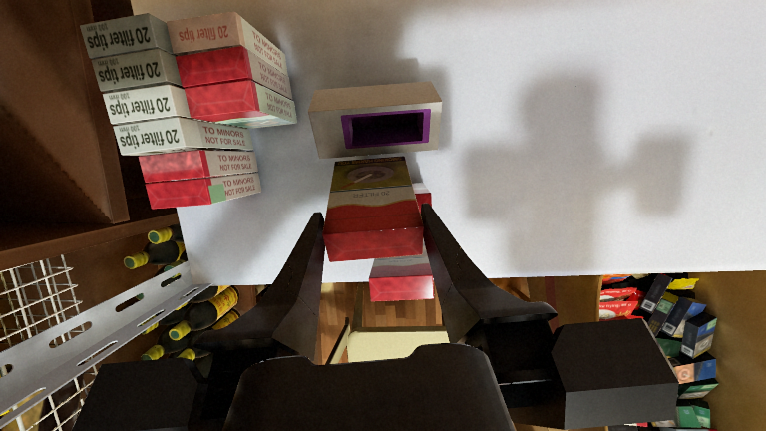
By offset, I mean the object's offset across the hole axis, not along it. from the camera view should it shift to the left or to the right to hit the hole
to the right
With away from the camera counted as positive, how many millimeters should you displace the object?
-29.2 mm
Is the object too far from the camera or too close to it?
Too far from the camera, by 29.2 mm.
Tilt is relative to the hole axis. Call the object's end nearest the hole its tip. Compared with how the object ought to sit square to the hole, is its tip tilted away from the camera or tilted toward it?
Away from the camera
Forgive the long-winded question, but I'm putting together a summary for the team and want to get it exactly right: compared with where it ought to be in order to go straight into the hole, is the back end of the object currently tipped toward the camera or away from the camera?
Toward
